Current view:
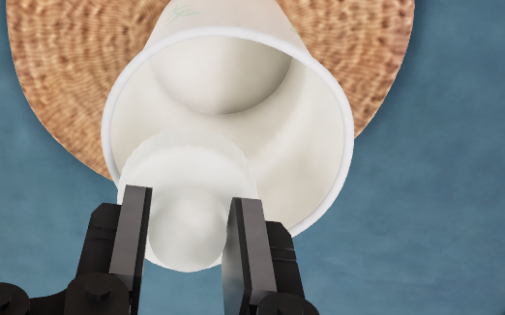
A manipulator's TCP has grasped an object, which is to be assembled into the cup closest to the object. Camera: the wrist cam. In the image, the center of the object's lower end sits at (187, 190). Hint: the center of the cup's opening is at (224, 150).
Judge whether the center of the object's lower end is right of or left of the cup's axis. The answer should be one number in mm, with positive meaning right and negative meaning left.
-10.7

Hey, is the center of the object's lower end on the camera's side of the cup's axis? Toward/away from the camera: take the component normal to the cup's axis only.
no

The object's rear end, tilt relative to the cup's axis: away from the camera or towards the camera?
towards

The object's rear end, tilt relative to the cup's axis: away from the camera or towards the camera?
towards

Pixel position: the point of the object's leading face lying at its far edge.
(188, 250)

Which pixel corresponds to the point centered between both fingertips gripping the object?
(187, 238)

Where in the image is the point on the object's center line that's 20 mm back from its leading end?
(187, 223)

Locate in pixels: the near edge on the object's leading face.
(185, 126)

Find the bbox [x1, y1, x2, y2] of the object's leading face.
[119, 126, 255, 250]

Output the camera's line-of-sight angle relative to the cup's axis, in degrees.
29

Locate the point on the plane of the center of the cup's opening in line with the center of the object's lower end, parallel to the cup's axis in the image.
(187, 175)
